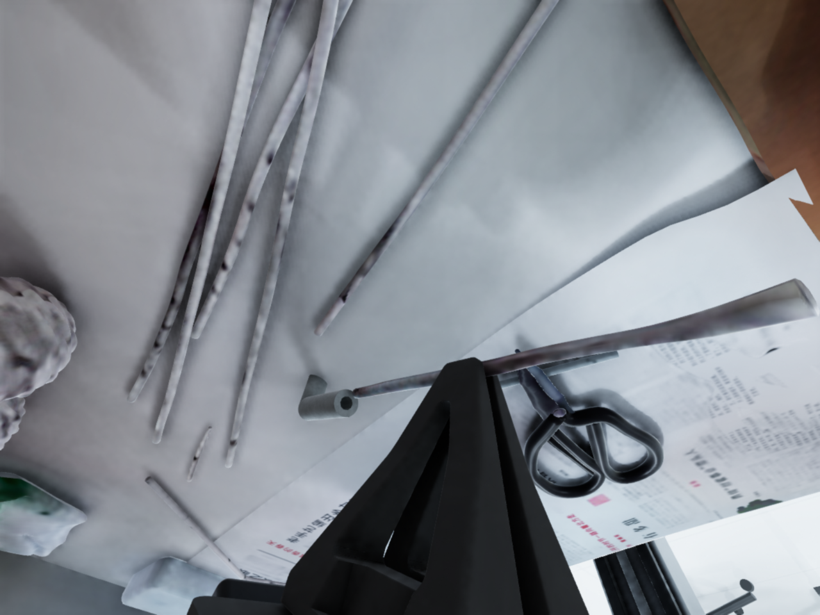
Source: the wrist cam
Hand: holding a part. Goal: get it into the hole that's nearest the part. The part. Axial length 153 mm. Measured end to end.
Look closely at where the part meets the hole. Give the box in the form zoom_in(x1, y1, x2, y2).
zoom_in(310, 330, 410, 430)
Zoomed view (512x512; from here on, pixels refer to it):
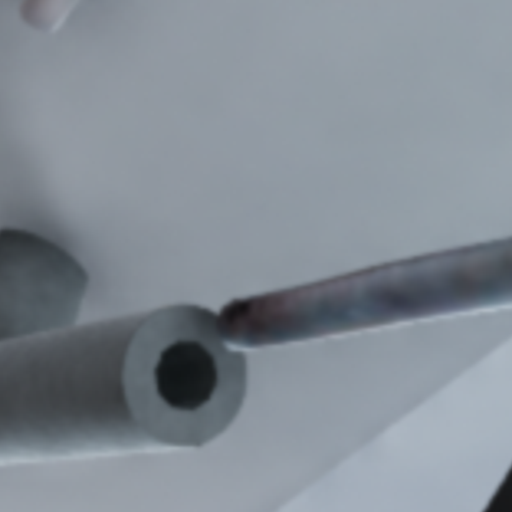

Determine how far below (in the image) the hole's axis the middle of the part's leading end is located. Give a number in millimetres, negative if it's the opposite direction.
-4

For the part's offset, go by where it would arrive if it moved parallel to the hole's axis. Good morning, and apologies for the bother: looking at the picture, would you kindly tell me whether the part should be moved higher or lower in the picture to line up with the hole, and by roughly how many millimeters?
Lower, by 4 mm

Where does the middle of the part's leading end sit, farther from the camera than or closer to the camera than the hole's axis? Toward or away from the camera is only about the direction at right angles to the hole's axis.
farther

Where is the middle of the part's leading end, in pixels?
(237, 325)

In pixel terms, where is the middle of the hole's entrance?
(186, 375)

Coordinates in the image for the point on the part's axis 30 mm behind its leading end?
(415, 288)

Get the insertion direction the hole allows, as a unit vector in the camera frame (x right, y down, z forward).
[-0.60, 0.27, 0.75]

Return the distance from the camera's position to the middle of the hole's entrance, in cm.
18.0 cm

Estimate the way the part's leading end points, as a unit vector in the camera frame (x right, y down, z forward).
[-0.59, 0.28, 0.76]

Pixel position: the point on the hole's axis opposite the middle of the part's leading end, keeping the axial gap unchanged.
(194, 373)

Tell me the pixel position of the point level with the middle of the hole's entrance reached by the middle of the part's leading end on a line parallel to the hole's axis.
(229, 326)
